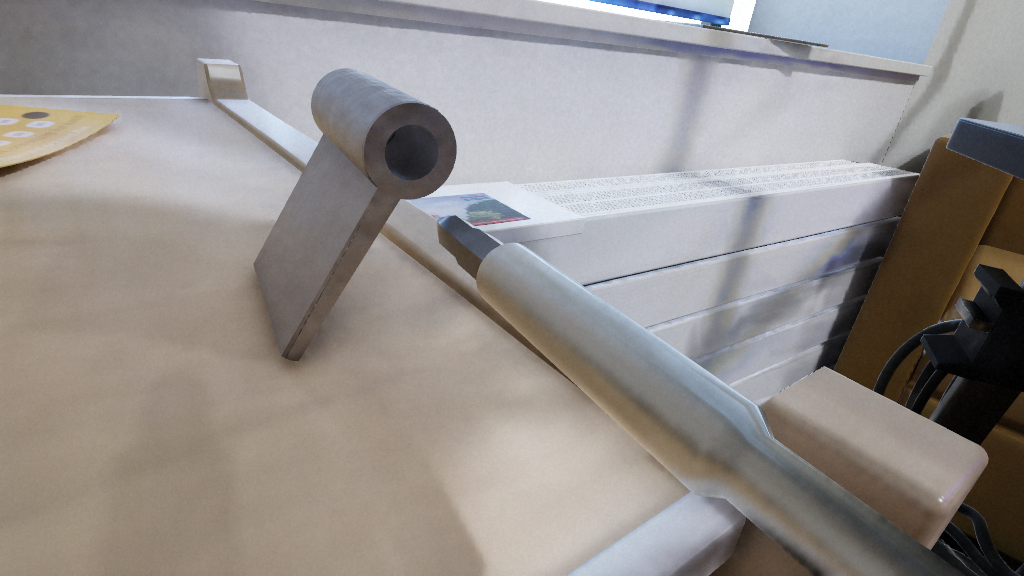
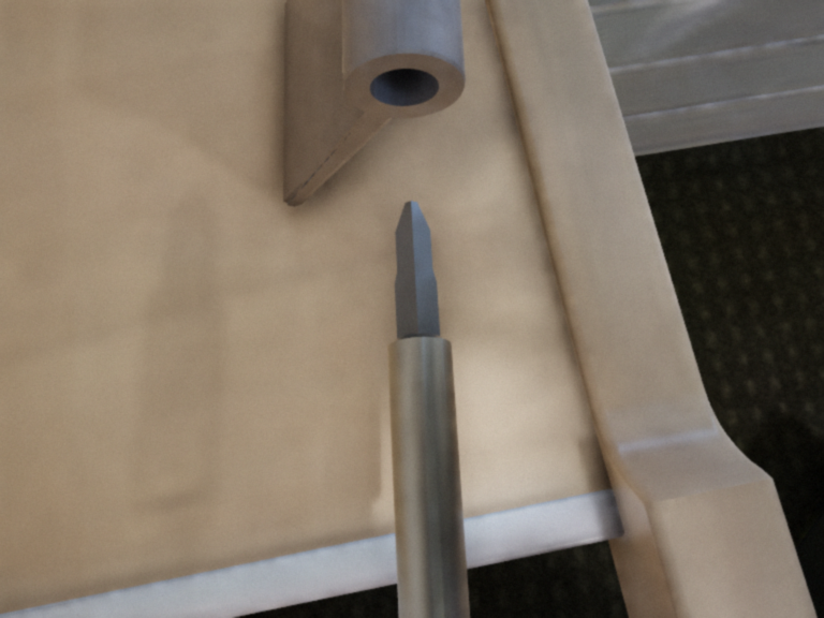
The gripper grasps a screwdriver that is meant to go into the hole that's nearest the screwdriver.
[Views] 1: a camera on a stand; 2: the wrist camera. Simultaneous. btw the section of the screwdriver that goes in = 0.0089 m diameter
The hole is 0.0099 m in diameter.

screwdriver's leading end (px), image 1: [441, 222]
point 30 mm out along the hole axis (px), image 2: [412, 287]
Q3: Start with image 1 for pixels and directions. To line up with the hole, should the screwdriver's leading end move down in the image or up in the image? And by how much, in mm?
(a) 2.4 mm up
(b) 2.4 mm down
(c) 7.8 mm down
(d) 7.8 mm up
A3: d
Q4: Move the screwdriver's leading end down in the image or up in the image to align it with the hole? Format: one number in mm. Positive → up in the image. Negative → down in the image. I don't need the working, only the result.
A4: 7.8
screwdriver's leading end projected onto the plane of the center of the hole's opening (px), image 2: [407, 115]
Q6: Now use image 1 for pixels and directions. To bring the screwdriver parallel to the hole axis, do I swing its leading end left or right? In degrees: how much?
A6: 1° right
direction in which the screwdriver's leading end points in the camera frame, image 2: [-0.05, -0.95, 0.32]
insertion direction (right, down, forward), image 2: [-0.04, -0.95, 0.30]
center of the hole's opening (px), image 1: [412, 153]
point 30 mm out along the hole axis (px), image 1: [487, 207]
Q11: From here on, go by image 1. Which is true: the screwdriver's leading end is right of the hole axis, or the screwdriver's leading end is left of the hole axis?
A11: left
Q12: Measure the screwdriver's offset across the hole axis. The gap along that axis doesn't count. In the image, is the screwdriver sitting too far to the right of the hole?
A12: No
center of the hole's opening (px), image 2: [404, 88]
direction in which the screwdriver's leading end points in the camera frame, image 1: [-0.49, -0.40, 0.77]
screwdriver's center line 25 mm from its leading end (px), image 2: [420, 369]
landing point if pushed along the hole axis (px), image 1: [411, 195]
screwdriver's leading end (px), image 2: [411, 203]
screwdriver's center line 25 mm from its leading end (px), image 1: [518, 284]
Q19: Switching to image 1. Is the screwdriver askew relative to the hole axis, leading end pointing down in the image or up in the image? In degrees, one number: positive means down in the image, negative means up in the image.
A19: 1
